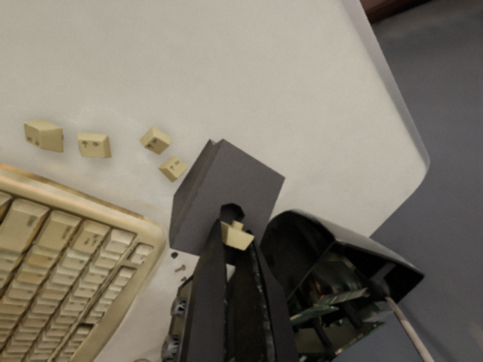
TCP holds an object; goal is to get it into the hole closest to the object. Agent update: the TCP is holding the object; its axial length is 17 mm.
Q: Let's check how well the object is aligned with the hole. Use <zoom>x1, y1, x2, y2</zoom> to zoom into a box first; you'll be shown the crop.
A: <zoom>170, 180, 270, 280</zoom>
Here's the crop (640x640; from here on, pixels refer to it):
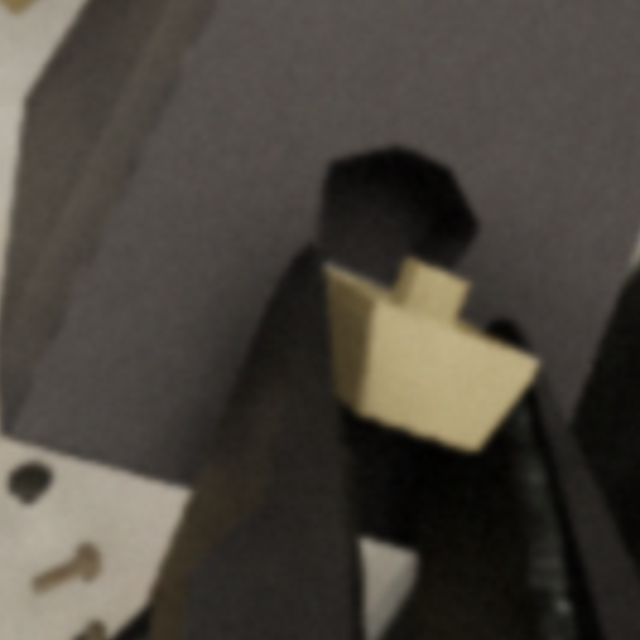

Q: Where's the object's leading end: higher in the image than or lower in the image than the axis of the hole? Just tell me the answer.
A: lower

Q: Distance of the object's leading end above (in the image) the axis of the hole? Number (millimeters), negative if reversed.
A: -8.2
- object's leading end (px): [376, 313]
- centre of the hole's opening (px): [397, 221]
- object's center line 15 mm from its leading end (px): [442, 358]
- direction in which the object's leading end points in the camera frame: [-0.44, 0.01, 0.90]
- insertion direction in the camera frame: [-0.43, -0.01, 0.90]
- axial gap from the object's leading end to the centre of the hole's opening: 2.8 mm
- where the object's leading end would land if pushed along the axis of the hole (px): [366, 306]
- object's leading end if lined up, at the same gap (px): [407, 227]
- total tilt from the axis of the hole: 1°
